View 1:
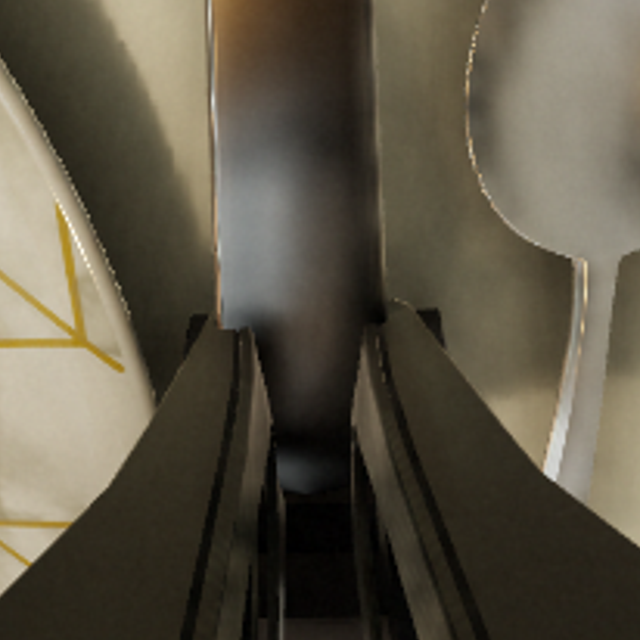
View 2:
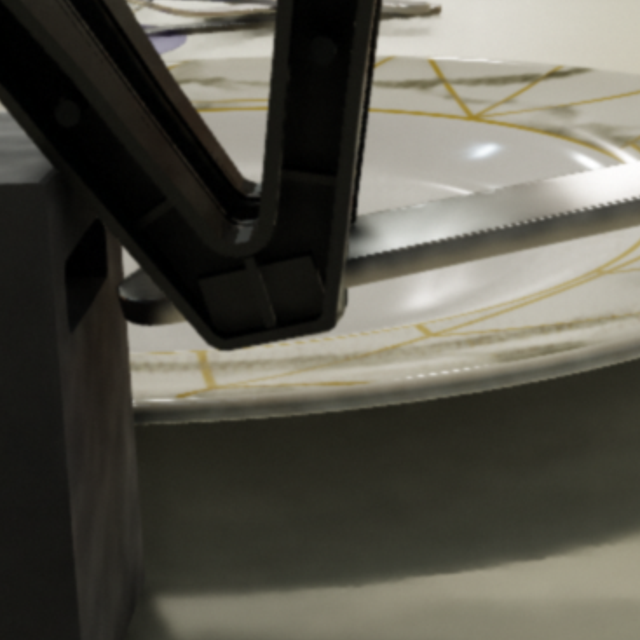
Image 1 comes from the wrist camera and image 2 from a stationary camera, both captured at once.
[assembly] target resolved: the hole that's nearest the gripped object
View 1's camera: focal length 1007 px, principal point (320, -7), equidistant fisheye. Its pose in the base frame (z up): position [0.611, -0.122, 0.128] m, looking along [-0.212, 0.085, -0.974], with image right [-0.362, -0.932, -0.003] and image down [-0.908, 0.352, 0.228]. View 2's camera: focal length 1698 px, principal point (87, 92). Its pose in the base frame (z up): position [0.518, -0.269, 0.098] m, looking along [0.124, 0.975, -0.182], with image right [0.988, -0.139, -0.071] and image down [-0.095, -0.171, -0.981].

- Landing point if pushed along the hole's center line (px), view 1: (311, 505)
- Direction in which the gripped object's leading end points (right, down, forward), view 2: [-0.94, 0.23, 0.24]
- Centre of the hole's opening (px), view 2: (87, 269)
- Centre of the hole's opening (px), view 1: (328, 527)
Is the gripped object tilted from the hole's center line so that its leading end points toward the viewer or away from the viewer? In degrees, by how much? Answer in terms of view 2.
4° away
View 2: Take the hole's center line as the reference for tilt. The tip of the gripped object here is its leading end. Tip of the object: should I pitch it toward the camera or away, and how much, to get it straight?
Toward, 4°
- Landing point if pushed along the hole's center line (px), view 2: (93, 298)
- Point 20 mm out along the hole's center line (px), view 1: (322, 381)
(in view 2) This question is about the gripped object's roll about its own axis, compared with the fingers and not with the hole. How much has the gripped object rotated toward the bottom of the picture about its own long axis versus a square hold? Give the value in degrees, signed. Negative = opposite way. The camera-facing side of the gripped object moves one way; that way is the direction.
-1
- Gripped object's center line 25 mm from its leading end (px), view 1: (301, 322)
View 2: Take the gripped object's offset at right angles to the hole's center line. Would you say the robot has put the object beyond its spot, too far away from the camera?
Yes
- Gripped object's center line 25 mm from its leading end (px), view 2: (347, 251)
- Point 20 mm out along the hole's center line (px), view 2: (273, 267)
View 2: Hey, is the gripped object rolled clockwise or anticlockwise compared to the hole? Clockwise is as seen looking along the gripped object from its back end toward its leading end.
Anticlockwise
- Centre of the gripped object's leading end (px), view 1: (310, 484)
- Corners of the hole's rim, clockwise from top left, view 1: (229, 503), (427, 498), (433, 549), (223, 554)
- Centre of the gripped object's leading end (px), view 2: (121, 298)
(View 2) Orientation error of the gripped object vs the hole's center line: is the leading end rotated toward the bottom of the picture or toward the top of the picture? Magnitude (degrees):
11° down
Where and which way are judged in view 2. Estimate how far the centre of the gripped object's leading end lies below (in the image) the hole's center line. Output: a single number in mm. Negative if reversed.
3
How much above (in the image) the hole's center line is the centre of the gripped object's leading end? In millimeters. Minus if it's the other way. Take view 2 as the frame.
-3
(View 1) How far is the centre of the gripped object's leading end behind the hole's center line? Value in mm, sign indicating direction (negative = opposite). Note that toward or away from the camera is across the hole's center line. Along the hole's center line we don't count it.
4
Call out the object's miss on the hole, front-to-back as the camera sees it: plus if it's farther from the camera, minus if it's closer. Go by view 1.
+4 mm
